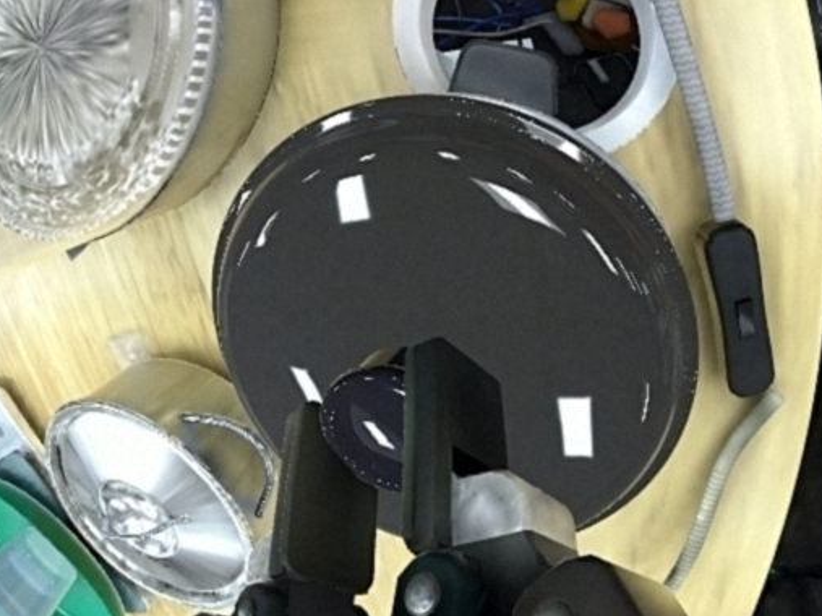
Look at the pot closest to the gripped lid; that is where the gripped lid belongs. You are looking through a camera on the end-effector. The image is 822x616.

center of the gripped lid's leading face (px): (430, 365)
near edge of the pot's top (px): (535, 106)
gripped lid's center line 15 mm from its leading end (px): (409, 401)
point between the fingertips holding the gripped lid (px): (388, 394)
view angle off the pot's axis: 27 degrees
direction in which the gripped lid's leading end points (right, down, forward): [0.40, -0.53, 0.74]
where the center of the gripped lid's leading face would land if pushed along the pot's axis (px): (437, 348)
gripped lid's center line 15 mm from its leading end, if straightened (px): (416, 397)
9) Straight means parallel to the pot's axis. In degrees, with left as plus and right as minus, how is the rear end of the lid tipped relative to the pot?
+4°
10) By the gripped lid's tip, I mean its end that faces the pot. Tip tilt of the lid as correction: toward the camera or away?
As correction, the tip should be tilted 6° away from the camera.
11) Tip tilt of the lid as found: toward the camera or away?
As found, the tip is tilted 6° toward the camera.
